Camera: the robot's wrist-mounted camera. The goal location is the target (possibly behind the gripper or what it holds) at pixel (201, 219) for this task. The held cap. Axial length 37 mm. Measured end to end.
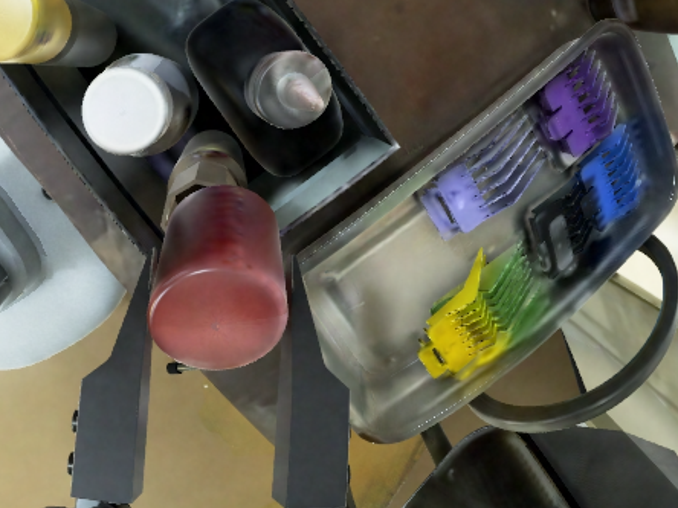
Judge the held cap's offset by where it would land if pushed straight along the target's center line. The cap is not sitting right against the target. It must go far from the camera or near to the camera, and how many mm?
Far from the camera, by 2 mm.
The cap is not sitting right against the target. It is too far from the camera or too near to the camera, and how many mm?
Too near to the camera, by 2 mm.
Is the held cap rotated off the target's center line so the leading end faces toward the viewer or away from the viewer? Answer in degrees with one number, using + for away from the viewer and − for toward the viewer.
-14
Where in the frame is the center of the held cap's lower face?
[222, 235]
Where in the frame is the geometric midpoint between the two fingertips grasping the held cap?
[220, 252]
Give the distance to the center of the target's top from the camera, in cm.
16.1 cm
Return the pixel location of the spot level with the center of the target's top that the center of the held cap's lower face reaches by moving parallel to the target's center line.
[222, 214]
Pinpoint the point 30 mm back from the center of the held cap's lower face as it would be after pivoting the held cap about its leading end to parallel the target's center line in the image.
[221, 277]
